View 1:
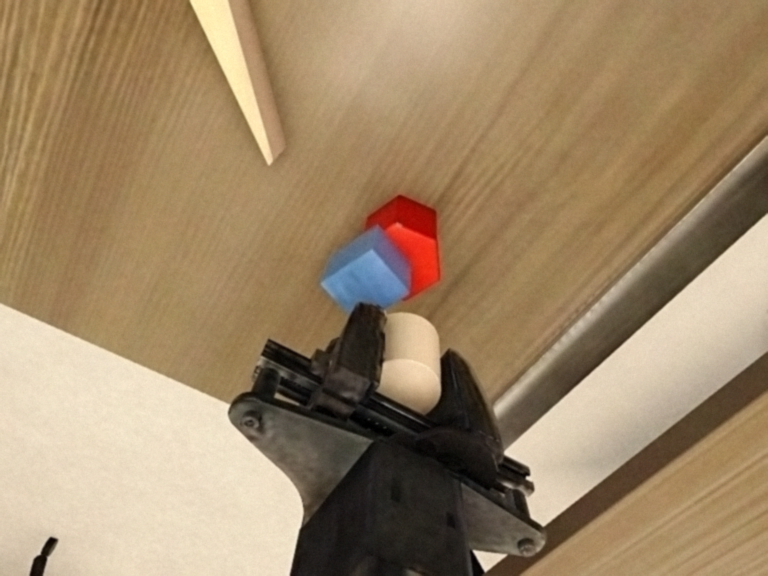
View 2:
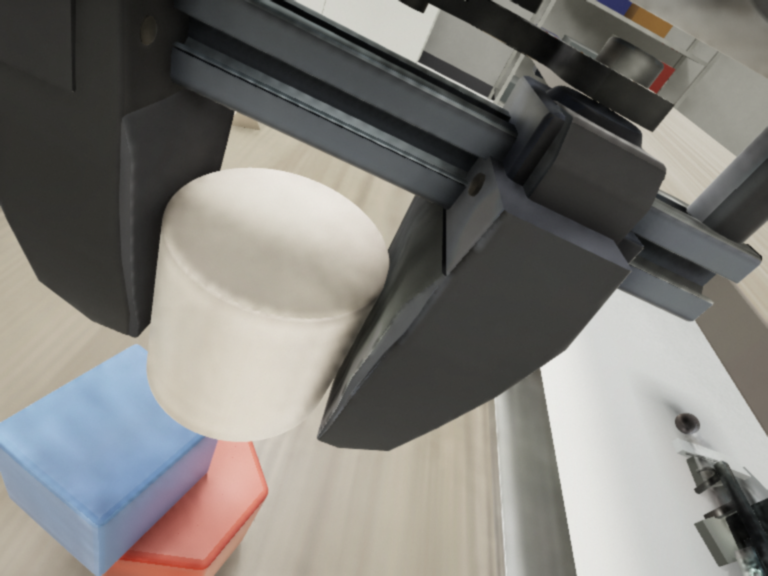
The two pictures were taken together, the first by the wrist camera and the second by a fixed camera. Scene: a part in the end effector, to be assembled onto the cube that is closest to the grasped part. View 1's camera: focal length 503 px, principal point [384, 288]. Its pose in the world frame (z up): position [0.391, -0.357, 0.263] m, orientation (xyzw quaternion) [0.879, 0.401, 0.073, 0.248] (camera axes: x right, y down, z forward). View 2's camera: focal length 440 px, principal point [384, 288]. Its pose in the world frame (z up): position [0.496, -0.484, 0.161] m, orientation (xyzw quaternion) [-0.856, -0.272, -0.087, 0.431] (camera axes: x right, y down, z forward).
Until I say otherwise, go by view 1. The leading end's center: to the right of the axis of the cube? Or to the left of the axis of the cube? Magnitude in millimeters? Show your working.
Leading end at [402, 342], cube at [364, 289]
Gap along the axis ≈ 28.5 mm
Pushed straight on, it lands at [404, 305]
Its miss has a component of 41.6 px right
Scale that way ≈ 2.22 px/mm
Offset = 41.6 / 2.22 = 18.7 mm
Answer: right, 18.7 mm
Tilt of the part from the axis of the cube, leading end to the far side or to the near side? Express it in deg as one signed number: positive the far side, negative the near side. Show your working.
If it were straight, the part would be seen about 36° from end-on
It's seen about 37° from end-on
Its back end leans 37 - 36 = 1° to the far side, so its leading end points to the near side
Answer: -1
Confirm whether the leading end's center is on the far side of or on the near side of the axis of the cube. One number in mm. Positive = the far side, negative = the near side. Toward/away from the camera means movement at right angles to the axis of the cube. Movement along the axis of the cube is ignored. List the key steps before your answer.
View 1: leading end at [402, 342], cube at [364, 289]
View 2: leading end at [244, 361], cube at [119, 420]
Let g be the gap along the axis, d the offset away from view 1's camera, and s the offset to the right in view 1
s ≈ 18.7 mm
In view 1 it looks 17.9 mm out along the axis: 0.51 g + 0.86 d - 0.07 s = 17.9
In view 2 it looks 7.6 mm out along the axis: 0.49 g - 0.87 d - 0.07 s = 7.6
Solving: g = 28.2 mm, d = 5.6 mm
Answer: 5.6
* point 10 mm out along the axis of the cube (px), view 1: [362, 300]
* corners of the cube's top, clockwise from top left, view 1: [318, 283], [372, 247], [411, 294], [357, 326]
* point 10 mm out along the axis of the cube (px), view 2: [120, 393]
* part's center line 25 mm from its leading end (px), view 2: [279, 254]
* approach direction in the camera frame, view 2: [-0.38, 0.69, 0.61]
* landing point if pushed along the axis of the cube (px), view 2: [219, 440]
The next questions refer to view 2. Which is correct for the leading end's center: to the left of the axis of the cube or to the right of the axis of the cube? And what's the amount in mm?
right, 19.2 mm
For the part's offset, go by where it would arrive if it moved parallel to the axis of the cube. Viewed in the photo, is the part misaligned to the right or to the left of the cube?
Right
